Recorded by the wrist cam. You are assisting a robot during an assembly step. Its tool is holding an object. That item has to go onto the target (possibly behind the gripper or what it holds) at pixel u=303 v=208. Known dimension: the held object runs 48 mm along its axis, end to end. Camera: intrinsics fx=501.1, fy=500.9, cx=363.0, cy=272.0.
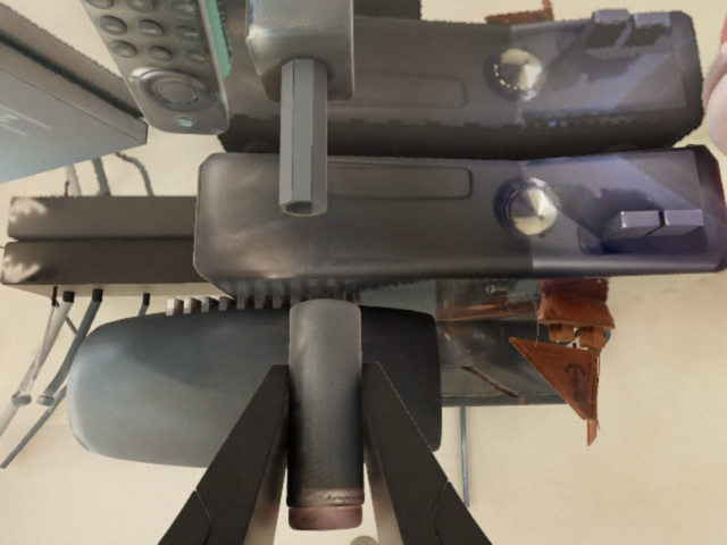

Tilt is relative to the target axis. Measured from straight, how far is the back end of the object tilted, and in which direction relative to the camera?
13°, toward the camera
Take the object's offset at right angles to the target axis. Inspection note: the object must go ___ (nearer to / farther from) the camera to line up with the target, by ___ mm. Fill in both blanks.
Farther from, 2.8 mm
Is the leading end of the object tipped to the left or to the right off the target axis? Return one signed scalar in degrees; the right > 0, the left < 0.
0
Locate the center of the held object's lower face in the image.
(325, 311)
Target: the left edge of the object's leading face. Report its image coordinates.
(290, 311)
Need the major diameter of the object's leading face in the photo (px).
70 px
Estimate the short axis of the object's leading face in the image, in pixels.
24 px
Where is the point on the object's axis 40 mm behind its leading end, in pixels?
(325, 489)
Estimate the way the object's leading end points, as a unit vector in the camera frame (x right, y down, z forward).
[-0.03, -0.91, 0.42]
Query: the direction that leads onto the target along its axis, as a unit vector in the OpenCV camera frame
[-0.02, -0.98, 0.21]
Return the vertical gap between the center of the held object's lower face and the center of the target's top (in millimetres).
27.4 mm
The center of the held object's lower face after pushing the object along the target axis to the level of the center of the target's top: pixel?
(325, 205)
